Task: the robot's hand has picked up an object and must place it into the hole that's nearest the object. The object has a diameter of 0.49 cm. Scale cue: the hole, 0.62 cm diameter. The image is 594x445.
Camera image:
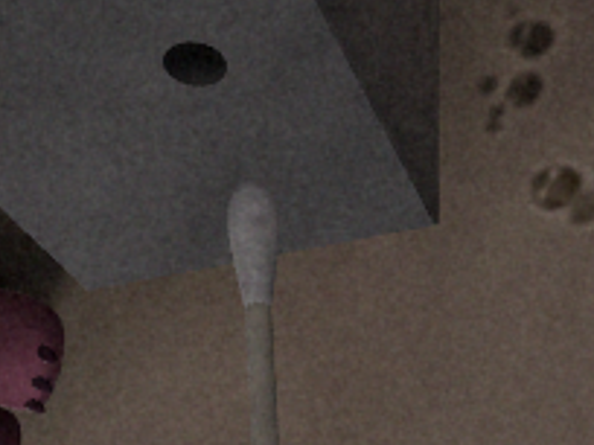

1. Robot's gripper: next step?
Swing the object's rear end 6° left, pivoting on its leading end. Move the object 6.3 mm left and 3.6 mm closer to the camera. Then slide it straight in.
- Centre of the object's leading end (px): [251, 181]
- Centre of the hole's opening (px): [195, 64]
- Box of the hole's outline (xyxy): [162, 42, 227, 86]
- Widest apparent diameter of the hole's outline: 65 px
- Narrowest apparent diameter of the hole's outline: 44 px
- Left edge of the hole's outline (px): [162, 60]
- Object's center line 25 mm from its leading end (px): [264, 416]
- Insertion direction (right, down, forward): [0.04, -0.93, 0.38]
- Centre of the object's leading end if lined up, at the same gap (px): [186, 151]
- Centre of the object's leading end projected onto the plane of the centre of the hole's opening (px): [257, 96]
